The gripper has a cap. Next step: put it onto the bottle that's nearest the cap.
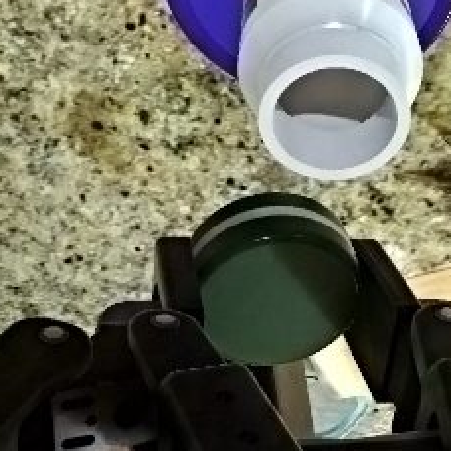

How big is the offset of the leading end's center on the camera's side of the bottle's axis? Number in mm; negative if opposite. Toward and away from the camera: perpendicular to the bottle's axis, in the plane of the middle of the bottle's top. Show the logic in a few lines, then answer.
Leading end at (267, 262), bottle at (334, 121)
Gap along the axis ≈ 32.7 mm
Pushed straight on, it lands at (272, 169)
Its miss has a component of 47.6 px further from the camera
Scale that way ≈ 3.15 px/mm
Offset = 47.6 / 3.15 = 15.1 mm
Answer: -15.1
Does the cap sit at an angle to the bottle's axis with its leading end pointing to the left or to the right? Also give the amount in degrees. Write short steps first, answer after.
Leading end at (267, 262)
10 mm back along its center line: (273, 291)
If it were straight, that would be at (266, 295)
The difference has a component of 7.7 px to the right
At about 4.61 px/mm, that's 7.7 / 4.61 = 1.7 mm
Its rear end leans asin(1.7 / 10) = 10° that way, so its leading end points to the left
Answer: 10 deg left
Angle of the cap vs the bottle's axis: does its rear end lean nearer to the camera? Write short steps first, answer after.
Leading end at (267, 262)
10 mm back along its center line: (273, 291)
If it were straight, that would be at (266, 295)
The difference has a component of 3.7 px nearer to the camera
At about 3.02 px/mm, that's 3.7 / 3.02 = 1.2 mm
Its rear end leans asin(1.2 / 10) = 7° that way, so its leading end points further from the camera
Answer: yes
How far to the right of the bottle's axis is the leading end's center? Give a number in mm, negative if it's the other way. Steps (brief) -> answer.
Leading end at (267, 262), bottle at (334, 121)
Gap along the axis ≈ 32.7 mm
Pushed straight on, it lands at (272, 169)
Its miss has a component of 63.3 px to the left
Scale that way ≈ 3.97 px/mm
Offset = 63.3 / 3.97 = 15.9 mm
Answer: -15.9
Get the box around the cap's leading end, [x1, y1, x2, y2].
[183, 192, 350, 323]
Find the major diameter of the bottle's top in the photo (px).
153
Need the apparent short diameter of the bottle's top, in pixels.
125
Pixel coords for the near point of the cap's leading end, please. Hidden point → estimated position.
(263, 192)
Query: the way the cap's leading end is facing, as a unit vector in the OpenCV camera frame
[0.00, -0.53, 0.85]
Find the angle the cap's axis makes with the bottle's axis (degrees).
12
